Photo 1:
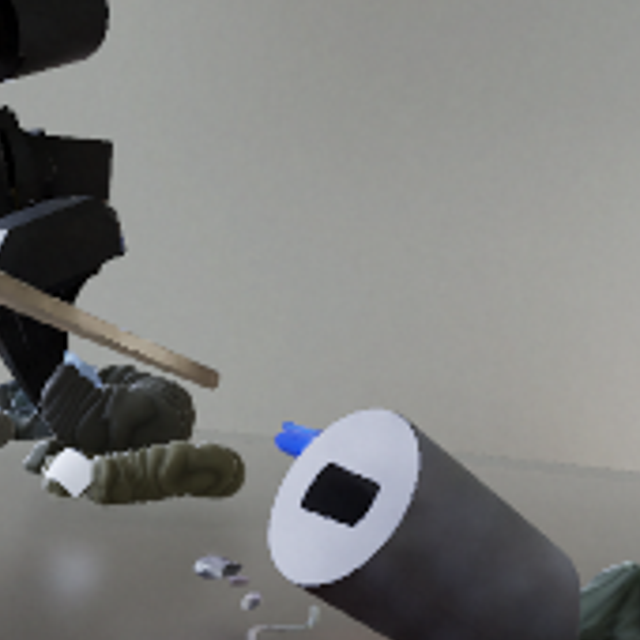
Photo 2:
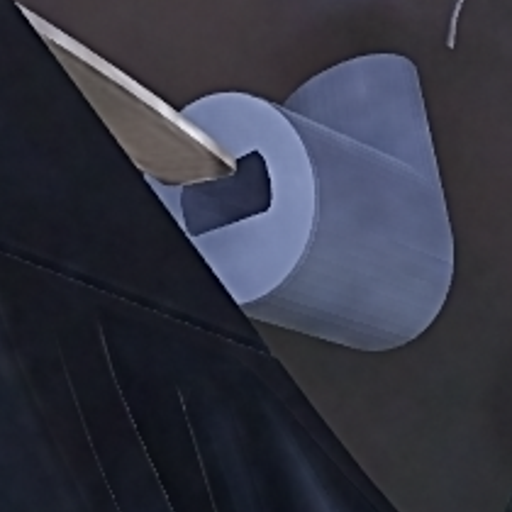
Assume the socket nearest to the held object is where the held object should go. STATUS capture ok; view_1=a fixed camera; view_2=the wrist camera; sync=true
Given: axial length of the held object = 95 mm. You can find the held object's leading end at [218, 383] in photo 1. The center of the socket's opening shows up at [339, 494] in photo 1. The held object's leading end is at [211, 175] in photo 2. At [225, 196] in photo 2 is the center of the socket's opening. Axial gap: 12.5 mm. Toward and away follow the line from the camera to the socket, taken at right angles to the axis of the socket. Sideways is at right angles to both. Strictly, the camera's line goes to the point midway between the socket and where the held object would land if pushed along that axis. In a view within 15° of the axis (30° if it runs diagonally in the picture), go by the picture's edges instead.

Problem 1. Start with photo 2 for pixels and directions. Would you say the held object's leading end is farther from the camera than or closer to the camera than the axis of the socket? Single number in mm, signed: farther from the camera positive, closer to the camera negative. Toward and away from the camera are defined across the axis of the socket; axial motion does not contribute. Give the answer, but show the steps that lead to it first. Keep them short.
Photo 2: leading end at [211, 175], socket at [225, 196]
Photo 1: leading end at [218, 383], socket at [339, 494]
Let g be the gap along the axis, d the offset away from photo 2's camera, and s the offset downward in photo 2
s ≈ -1.1 mm
In photo 2 it looks 1.4 mm out along the axis: 0.51 g + 0.86 d + 0.01 s = 1.4
In photo 1 it looks 13.3 mm out along the axis: 0.8 g - 0.53 d - 0.29 s = 13.3
Solving: g = 12.4 mm, d = -5.7 mm
Answer: -5.7
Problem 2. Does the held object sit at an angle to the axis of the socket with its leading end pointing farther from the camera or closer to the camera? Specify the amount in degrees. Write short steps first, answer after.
Leading end at [211, 175]
10 mm back along its center line: [141, 131]
If it were straight, that would be at [145, 150]
The difference has a component of 9.7 px farther from the camera
At about 11.35 px/mm, that's 9.7 / 11.35 = 0.9 mm
Its tail end leans asin(0.9 / 10) = 5° that way, so its leading end points closer to the camera
Answer: 5° closer
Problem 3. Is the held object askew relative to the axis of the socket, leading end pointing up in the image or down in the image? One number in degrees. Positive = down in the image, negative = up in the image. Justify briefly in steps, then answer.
Leading end at [211, 175]
10 mm back along its center line: [141, 131]
If it were straight, that would be at [145, 150]
The difference has a component of 16.6 px up in the image
At about 14.03 px/mm, that's 16.6 / 14.03 = 1.2 mm
Its tail end leans asin(1.2 / 10) = 7° that way, so its leading end points down in the image
Answer: 7
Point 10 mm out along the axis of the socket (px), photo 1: [256, 436]
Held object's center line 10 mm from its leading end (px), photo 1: [117, 335]
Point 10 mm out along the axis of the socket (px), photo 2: [164, 173]
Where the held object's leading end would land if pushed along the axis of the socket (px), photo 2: [287, 204]
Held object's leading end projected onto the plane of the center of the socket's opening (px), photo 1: [320, 456]
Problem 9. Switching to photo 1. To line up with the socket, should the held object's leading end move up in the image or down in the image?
Down
